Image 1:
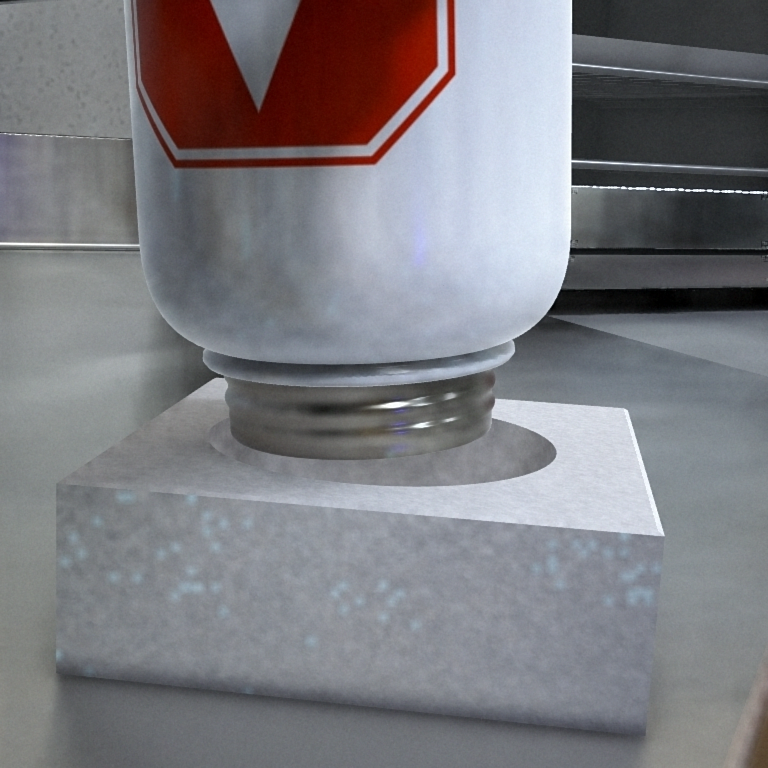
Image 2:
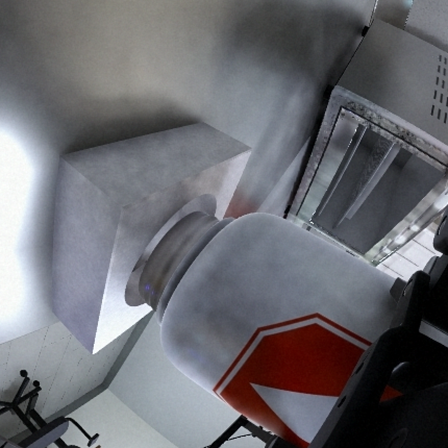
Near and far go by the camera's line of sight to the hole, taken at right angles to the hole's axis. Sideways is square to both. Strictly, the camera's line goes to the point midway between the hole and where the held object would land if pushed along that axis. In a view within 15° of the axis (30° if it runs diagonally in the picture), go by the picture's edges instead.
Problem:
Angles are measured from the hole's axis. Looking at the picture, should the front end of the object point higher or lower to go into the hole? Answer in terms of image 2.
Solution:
higher
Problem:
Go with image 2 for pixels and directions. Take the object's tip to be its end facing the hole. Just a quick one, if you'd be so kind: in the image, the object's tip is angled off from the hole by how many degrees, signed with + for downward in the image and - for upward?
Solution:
+2°
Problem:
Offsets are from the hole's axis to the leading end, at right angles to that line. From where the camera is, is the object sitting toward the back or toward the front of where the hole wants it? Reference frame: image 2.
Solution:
front
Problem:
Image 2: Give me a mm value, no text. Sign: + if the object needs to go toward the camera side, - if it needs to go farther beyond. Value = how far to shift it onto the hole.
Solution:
-7.2
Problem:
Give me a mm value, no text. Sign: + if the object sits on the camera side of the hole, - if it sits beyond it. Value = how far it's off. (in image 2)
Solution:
7.2
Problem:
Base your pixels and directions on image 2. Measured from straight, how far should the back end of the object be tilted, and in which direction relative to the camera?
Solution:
4°, away from the camera
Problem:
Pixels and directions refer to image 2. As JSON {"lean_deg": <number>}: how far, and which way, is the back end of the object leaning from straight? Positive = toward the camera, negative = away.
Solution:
{"lean_deg": 4}
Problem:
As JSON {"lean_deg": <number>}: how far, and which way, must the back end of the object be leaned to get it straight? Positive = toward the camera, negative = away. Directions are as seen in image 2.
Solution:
{"lean_deg": -4}
